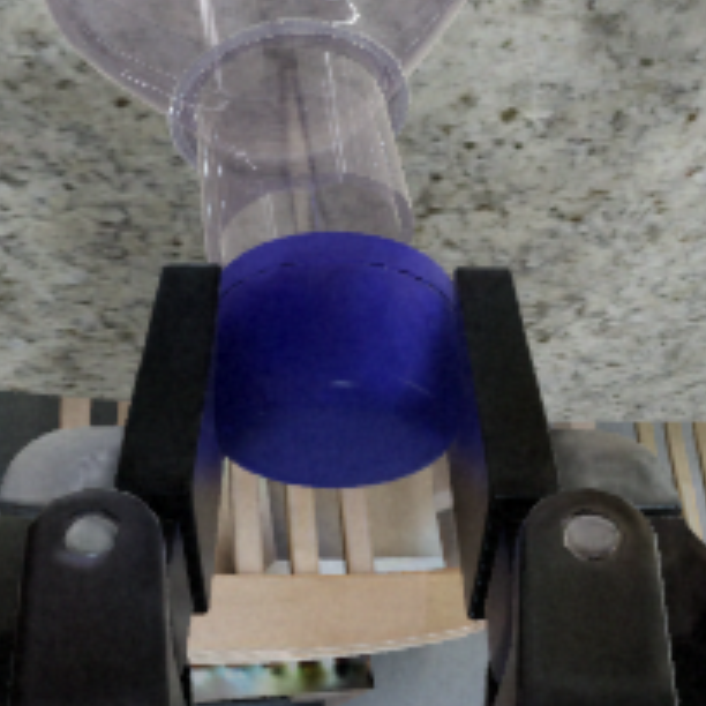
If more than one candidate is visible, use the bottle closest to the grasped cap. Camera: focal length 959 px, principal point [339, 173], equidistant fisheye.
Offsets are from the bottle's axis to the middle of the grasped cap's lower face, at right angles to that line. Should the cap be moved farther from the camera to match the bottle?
No
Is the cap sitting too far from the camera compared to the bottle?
Yes
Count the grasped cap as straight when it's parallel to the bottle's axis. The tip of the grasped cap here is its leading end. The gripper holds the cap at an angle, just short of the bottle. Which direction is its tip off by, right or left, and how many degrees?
Right, 9 degrees
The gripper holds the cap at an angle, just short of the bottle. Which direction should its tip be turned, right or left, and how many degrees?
Left, 9 degrees
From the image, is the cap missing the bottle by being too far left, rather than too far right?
No
